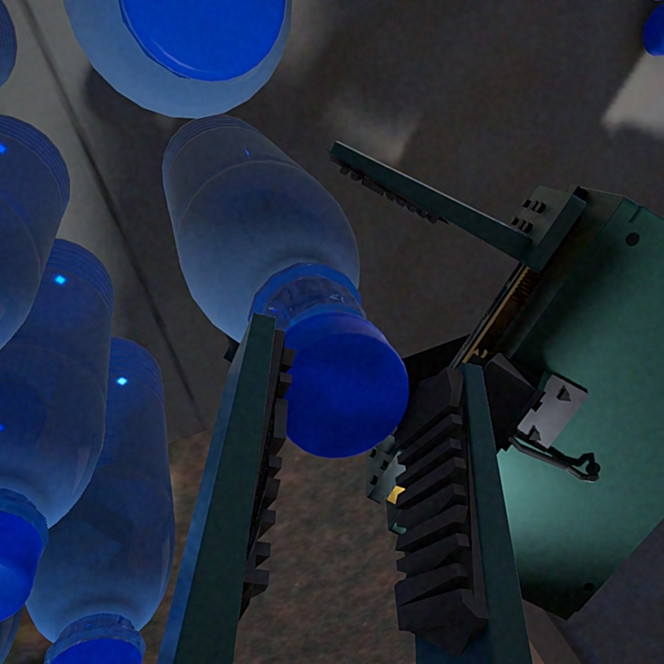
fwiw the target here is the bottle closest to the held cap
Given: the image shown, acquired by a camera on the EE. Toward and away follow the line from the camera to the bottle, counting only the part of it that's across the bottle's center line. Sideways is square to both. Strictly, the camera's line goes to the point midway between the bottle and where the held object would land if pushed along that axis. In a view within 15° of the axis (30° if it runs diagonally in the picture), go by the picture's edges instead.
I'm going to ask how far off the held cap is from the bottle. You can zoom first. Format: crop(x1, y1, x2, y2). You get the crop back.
crop(210, 260, 430, 480)
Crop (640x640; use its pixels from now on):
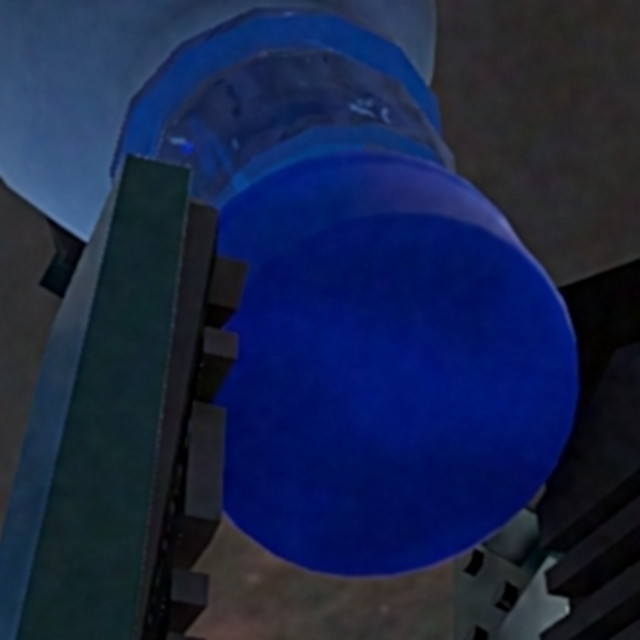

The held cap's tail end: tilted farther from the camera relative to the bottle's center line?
no

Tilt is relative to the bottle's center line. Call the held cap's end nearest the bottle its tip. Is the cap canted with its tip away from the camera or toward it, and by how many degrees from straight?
Tip away from the camera, 8.0°

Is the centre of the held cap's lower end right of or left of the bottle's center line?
left

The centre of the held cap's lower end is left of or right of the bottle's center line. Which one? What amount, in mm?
2.0 mm left

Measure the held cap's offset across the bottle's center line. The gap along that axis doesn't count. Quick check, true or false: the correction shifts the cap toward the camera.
False

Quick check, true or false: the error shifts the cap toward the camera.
True

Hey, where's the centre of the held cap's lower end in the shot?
[349, 329]

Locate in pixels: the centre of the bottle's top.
[333, 254]

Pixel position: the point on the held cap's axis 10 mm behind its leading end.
[382, 388]

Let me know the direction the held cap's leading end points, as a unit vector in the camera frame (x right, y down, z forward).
[-0.24, -0.35, 0.91]

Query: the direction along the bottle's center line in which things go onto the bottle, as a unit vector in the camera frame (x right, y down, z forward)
[-0.30, -0.46, 0.84]

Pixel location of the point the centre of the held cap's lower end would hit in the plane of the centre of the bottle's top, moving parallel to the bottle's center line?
[302, 248]
